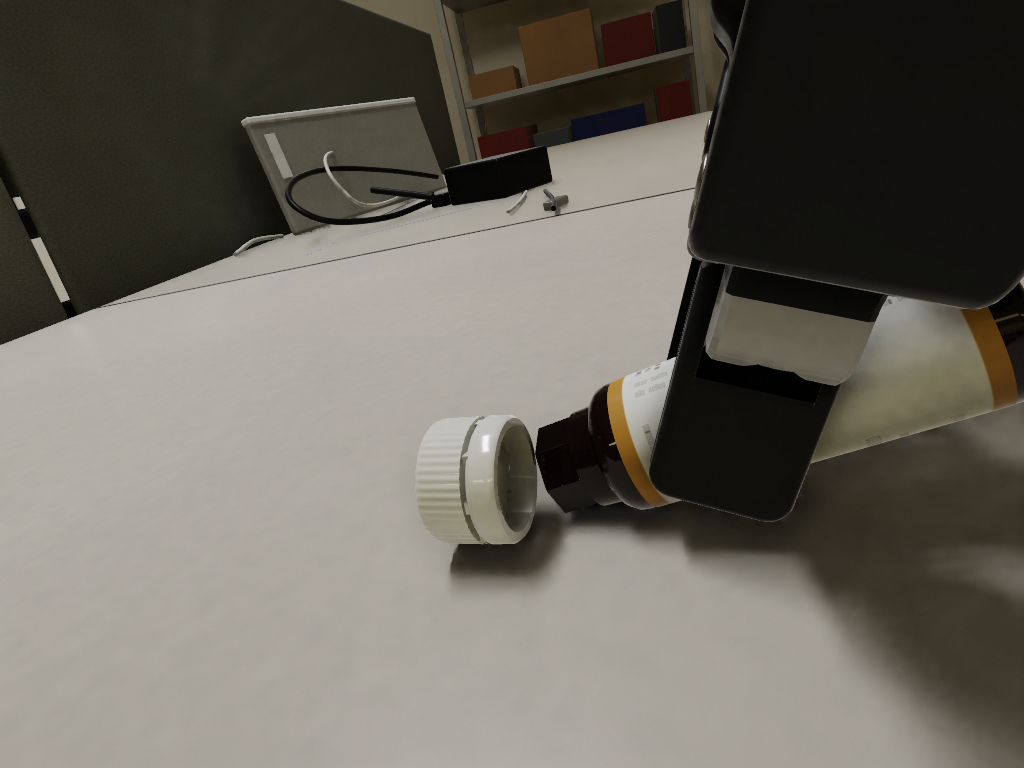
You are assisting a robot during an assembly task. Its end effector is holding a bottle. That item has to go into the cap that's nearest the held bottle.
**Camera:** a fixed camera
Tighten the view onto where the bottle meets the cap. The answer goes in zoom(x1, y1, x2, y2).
zoom(450, 380, 710, 640)
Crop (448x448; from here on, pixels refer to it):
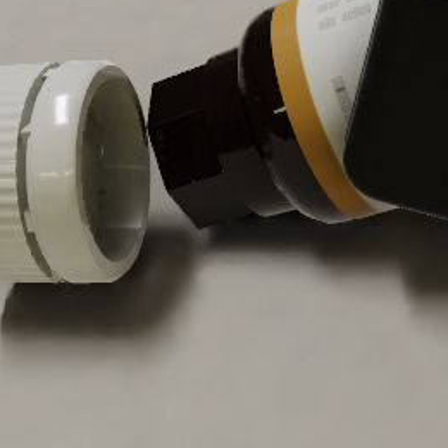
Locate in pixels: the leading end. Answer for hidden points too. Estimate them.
[187, 153]
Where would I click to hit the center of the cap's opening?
[116, 169]
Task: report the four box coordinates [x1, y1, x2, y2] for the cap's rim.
[80, 79, 146, 261]
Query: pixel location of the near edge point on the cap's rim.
[80, 171]
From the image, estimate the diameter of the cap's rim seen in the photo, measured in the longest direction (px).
183 px
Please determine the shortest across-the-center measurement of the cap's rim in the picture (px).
65 px
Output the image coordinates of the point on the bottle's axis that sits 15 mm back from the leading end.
[309, 112]
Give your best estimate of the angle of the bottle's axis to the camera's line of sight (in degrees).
66.5°
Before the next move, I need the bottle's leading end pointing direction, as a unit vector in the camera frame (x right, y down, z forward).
[-0.84, 0.35, 0.42]
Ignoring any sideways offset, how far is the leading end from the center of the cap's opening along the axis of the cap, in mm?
4 mm
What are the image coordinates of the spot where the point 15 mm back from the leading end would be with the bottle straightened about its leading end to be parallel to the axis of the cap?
[320, 149]
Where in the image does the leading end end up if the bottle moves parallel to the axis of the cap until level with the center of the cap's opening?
[156, 154]
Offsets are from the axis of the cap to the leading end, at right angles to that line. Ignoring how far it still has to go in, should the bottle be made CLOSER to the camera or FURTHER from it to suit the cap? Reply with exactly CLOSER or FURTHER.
CLOSER
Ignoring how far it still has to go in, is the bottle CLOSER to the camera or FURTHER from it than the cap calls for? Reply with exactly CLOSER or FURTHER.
FURTHER
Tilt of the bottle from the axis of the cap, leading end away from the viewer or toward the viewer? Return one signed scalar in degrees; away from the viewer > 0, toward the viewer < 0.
7.1
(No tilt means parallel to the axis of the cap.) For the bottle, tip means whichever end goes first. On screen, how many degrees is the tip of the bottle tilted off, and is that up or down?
15.2°, down
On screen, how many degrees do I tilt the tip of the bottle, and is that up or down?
15.2°, up
